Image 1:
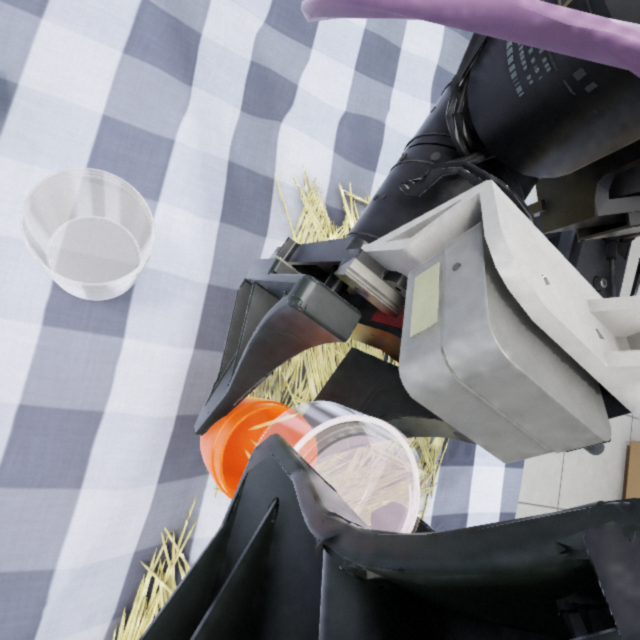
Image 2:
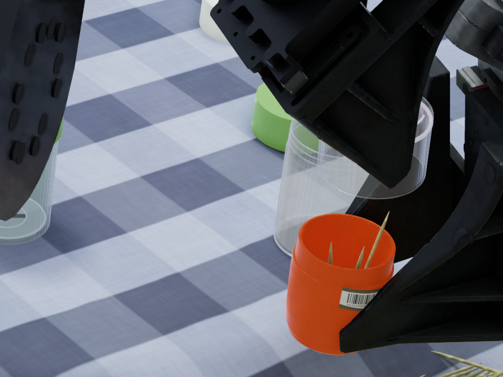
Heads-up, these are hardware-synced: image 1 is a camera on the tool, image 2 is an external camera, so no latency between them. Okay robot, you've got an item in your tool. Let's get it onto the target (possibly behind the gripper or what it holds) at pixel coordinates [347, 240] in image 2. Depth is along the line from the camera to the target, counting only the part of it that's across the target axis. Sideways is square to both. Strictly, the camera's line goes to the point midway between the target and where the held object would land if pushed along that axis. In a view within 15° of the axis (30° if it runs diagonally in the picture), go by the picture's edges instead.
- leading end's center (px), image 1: (314, 468)
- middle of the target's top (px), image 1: (271, 458)
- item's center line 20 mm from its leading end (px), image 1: (339, 488)
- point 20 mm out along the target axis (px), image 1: (288, 469)
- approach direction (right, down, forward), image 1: [-0.44, 0.06, 0.90]
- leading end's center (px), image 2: (371, 169)
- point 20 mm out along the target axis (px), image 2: (354, 204)
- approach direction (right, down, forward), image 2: [-0.13, 0.83, 0.54]
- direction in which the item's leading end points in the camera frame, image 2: [-0.05, 0.83, 0.56]
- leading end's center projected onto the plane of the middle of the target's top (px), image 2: (357, 239)
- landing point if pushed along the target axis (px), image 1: (276, 446)

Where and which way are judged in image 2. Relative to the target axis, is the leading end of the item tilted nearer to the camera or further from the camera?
further

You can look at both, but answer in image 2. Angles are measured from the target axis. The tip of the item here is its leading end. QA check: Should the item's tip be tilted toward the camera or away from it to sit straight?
The tip should be tilted 2° toward the camera.

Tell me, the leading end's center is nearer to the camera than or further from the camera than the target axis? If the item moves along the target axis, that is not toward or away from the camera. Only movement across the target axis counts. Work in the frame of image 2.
further

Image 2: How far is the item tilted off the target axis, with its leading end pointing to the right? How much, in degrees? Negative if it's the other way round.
+4
